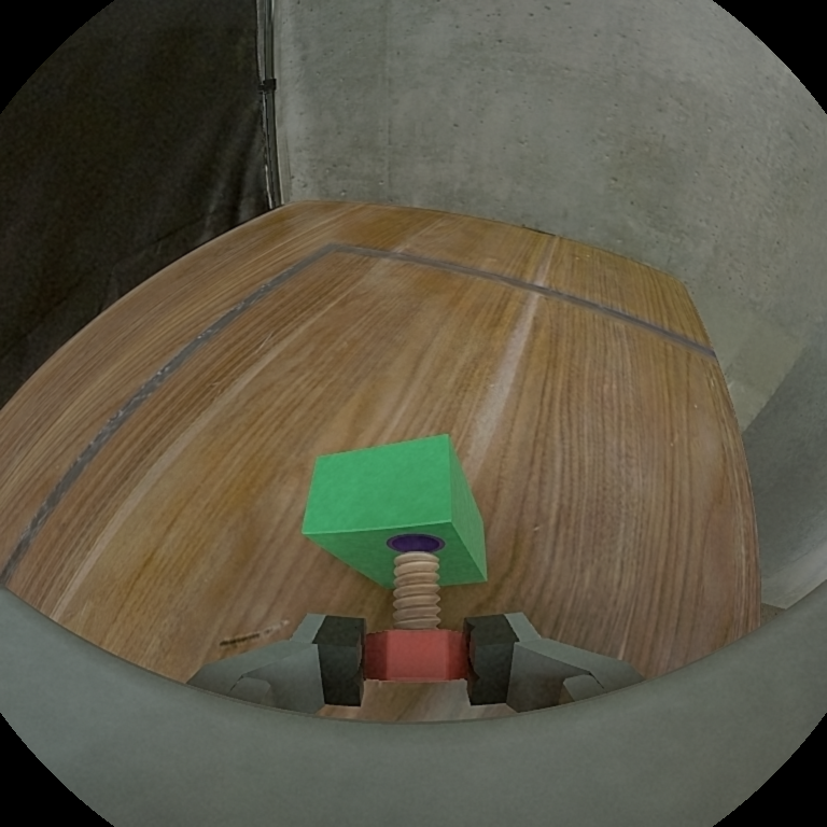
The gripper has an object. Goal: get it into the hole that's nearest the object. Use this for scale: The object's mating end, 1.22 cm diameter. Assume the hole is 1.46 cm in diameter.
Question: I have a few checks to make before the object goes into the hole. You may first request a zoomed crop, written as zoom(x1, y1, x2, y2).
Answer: zoom(260, 450, 540, 730)
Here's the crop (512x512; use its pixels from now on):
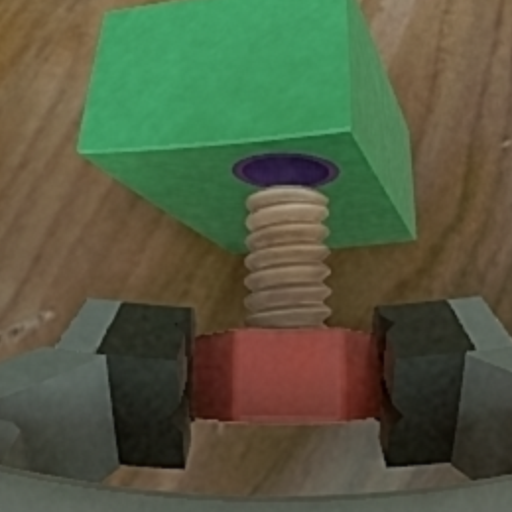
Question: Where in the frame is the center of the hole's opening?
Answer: [285, 172]
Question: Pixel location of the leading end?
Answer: [287, 195]
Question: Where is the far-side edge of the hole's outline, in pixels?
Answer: [285, 186]
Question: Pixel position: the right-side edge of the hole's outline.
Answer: [329, 173]
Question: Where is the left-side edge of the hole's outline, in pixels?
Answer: [241, 171]
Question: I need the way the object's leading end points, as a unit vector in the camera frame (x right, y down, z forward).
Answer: [0.00, -0.75, 0.67]
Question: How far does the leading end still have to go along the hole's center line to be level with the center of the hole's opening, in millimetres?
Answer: 7.4 mm
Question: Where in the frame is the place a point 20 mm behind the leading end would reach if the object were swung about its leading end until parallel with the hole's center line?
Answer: [284, 327]
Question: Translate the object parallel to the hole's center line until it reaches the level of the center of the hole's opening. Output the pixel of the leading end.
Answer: [288, 150]
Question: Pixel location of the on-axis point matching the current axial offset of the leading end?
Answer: [284, 214]
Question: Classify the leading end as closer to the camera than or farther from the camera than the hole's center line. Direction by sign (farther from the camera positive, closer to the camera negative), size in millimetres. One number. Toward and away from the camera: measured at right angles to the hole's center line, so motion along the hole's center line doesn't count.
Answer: -10.0
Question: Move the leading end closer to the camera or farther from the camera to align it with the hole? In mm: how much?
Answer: 10.0 mm farther
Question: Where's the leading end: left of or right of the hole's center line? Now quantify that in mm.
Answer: 0.3 mm right
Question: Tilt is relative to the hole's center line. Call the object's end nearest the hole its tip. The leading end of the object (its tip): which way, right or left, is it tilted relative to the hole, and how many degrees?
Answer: Left, 2°
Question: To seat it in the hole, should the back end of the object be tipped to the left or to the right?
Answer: left
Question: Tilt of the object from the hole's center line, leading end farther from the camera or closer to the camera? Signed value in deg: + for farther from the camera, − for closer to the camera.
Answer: 0
